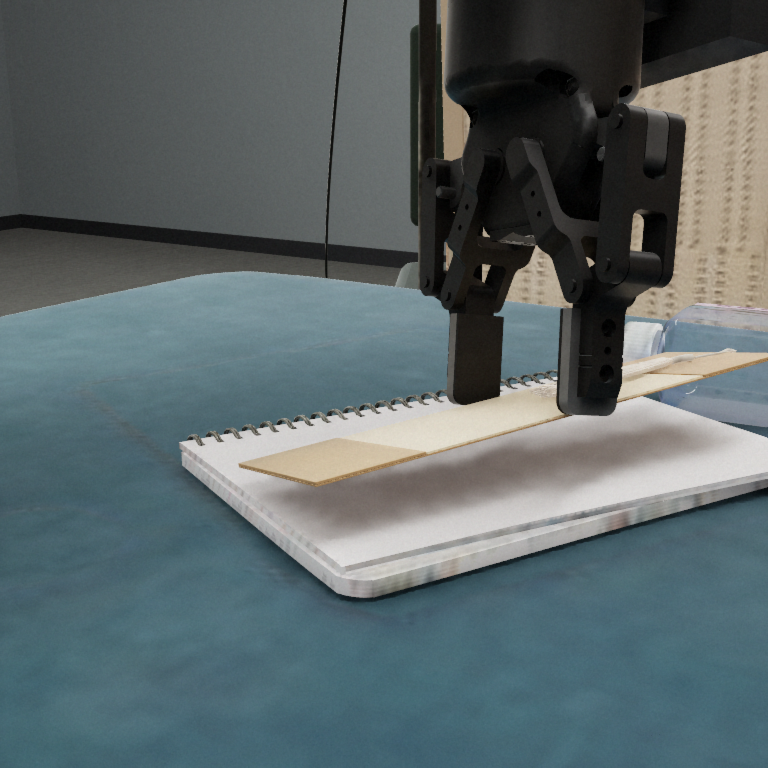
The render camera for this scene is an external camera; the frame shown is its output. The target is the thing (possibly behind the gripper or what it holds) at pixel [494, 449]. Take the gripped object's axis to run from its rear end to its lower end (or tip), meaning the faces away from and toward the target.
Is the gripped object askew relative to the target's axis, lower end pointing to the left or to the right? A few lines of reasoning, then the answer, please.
Lower end at (527, 408)
10 mm back along its center line: (523, 383)
If it were straight, that would be at (528, 383)
The difference has a component of 4.7 px to the left
At about 2.61 px/mm, that's 4.7 / 2.61 = 1.8 mm
Its rear end leans asin(1.8 / 10) = 10° that way, so its lower end points to the right
Answer: Right
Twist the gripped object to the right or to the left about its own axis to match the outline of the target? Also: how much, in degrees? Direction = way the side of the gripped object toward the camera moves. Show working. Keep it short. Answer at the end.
Across its lower end, its midline runs from (276, 476) to (729, 354)
Matched to the target, that would run from (277, 476) to (727, 354)
So it's rolled about 1° to the left
Answer: 1° right
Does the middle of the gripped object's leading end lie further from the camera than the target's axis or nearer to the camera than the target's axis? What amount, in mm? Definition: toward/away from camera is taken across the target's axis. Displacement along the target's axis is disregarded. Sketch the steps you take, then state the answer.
Lower end at (527, 408), target at (494, 449)
Gap along the axis ≈ 23.1 mm
Pushed straight on, it lands at (526, 465)
Its miss has a component of 14.3 px nearer to the camera
Scale that way ≈ 0.82 px/mm
Offset = 14.3 / 0.82 = 17.4 mm
Answer: 17.4 mm nearer
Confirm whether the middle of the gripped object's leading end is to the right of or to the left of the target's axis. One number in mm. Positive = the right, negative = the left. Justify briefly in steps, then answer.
Lower end at (527, 408), target at (494, 449)
Gap along the axis ≈ 23.1 mm
Pushed straight on, it lands at (526, 465)
Its miss has a component of 31.6 px to the right
Scale that way ≈ 2.51 px/mm
Offset = 31.6 / 2.51 = 12.6 mm
Answer: 12.6
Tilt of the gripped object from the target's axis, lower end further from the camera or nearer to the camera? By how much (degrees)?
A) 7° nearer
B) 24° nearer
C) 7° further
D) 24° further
A
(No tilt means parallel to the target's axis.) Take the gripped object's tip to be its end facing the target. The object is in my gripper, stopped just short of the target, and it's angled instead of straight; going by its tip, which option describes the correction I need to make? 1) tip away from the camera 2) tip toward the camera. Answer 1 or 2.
1
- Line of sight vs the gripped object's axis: 81°
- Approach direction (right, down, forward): [0.01, 0.96, 0.27]
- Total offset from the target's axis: 21.4 mm
